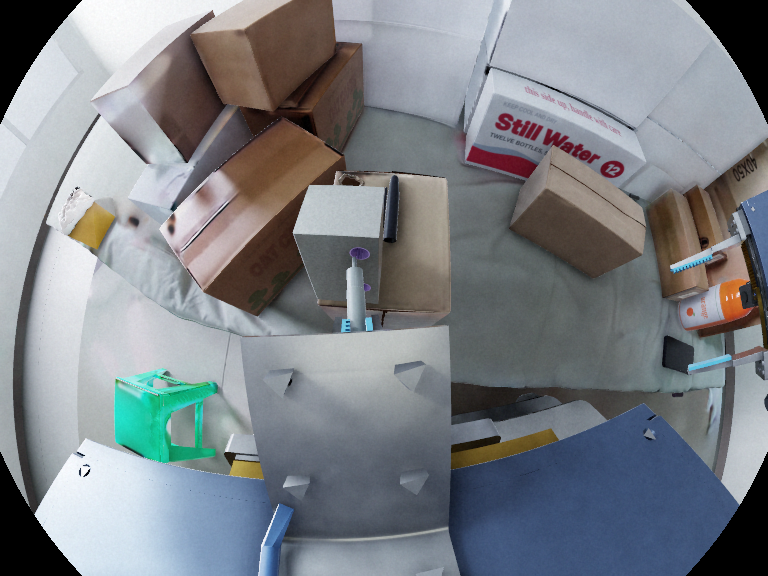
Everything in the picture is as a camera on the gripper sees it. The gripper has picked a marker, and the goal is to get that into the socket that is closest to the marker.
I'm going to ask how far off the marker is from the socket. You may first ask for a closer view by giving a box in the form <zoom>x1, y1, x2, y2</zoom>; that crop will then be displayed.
<zoom>310, 230, 410, 330</zoom>
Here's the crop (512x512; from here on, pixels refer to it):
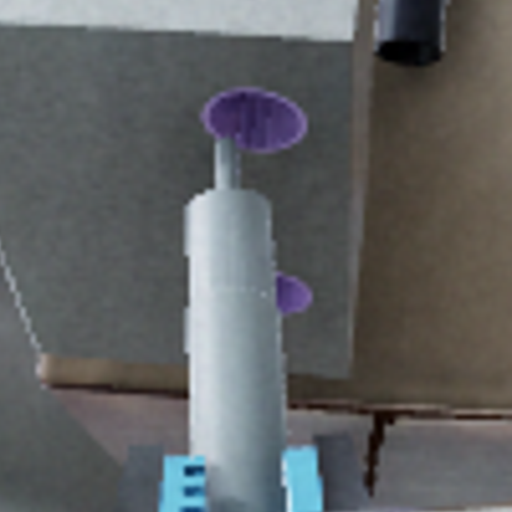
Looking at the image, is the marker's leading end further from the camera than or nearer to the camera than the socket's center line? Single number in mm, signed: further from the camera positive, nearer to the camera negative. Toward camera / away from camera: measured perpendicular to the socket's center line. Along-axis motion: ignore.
-0.7
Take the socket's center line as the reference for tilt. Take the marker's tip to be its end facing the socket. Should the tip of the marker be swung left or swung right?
It should be swung right.
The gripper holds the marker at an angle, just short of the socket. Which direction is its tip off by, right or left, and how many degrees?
Left, 9 degrees
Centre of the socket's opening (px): (254, 121)
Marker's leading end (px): (225, 138)
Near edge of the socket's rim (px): (259, 93)
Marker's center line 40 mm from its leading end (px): (242, 472)
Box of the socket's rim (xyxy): [207, 92, 300, 148]
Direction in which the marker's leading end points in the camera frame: [-0.09, -0.88, 0.47]
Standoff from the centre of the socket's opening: 3.4 mm
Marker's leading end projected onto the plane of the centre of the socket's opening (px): (229, 113)
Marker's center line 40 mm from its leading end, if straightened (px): (177, 469)
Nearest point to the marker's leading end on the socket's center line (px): (250, 145)
